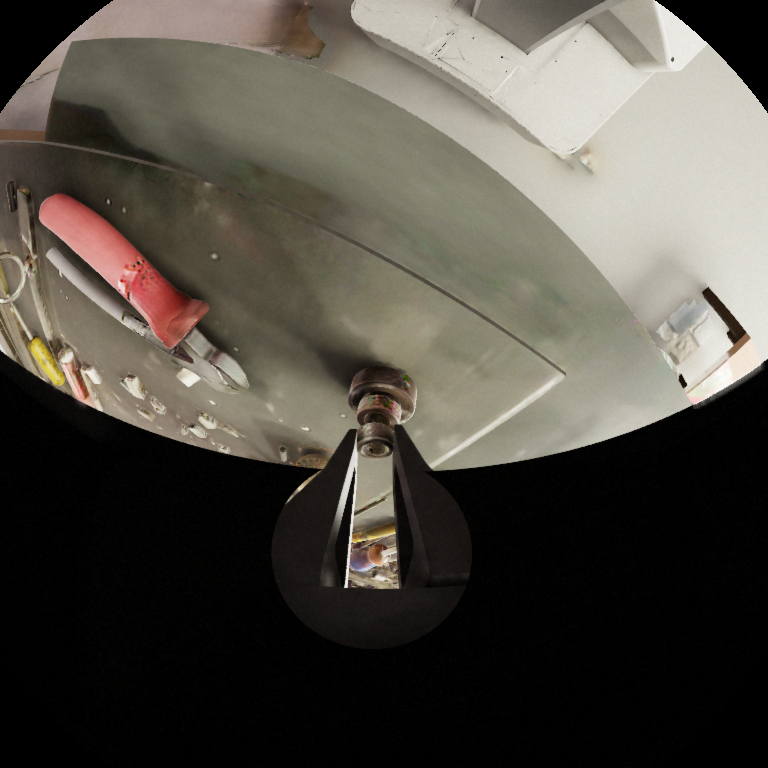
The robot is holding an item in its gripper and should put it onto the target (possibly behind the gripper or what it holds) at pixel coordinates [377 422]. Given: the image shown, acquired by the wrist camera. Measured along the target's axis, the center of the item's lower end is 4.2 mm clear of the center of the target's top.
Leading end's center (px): [375, 432]
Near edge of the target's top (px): [380, 409]
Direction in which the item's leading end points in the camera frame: [0.00, -0.72, 0.70]
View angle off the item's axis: 54 deg
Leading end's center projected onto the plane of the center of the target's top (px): [377, 424]
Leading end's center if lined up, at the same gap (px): [375, 430]

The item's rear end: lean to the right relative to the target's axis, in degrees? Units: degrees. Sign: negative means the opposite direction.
9

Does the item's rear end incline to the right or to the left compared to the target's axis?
Right

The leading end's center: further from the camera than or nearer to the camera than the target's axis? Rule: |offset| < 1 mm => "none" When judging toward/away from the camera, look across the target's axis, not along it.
Further

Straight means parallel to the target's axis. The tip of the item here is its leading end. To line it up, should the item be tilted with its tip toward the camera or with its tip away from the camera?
Tilt it 3° with its tip toward the camera.

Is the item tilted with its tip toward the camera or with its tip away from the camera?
It's tilted 3° with its tip away from the camera.
